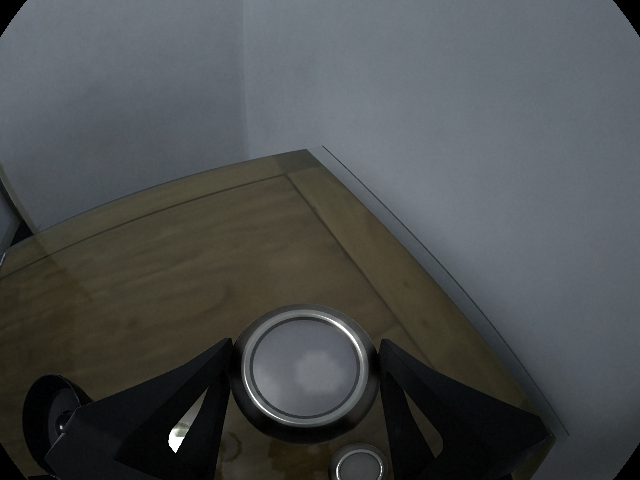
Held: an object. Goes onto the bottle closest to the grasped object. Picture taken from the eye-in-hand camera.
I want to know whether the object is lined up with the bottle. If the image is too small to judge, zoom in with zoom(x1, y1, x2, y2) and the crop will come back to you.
zoom(130, 180, 430, 480)
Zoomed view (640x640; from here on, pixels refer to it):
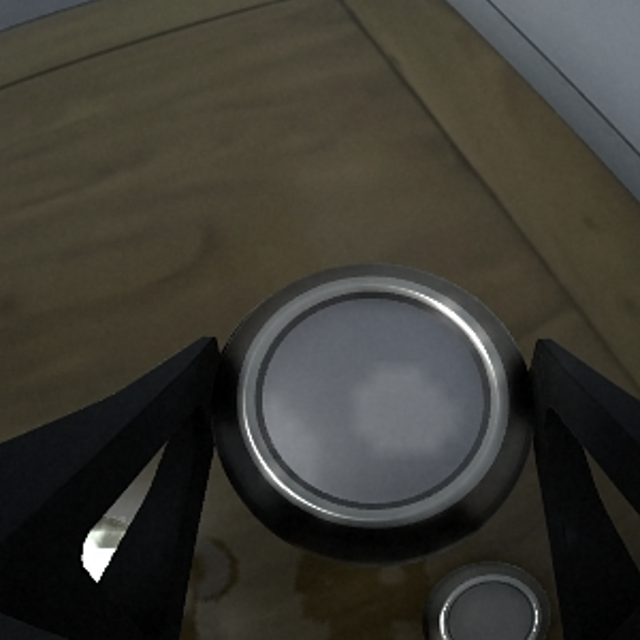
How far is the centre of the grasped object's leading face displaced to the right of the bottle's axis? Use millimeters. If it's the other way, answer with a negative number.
4
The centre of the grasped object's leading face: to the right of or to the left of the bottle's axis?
right
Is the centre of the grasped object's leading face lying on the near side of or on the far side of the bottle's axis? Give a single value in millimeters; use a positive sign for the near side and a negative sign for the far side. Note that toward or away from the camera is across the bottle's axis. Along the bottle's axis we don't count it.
4
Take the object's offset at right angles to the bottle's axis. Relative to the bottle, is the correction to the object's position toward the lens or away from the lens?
Away from the lens
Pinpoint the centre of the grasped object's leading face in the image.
(372, 411)
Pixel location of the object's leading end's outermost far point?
(373, 275)
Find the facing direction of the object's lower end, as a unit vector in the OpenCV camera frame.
[-0.05, 0.69, 0.72]
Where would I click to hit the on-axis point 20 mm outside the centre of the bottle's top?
(349, 364)
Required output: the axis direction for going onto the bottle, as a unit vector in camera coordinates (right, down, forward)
[-0.07, 0.69, 0.72]
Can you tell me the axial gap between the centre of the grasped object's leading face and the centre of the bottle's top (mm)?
1 mm
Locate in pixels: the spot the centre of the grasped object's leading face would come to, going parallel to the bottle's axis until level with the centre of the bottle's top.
(372, 412)
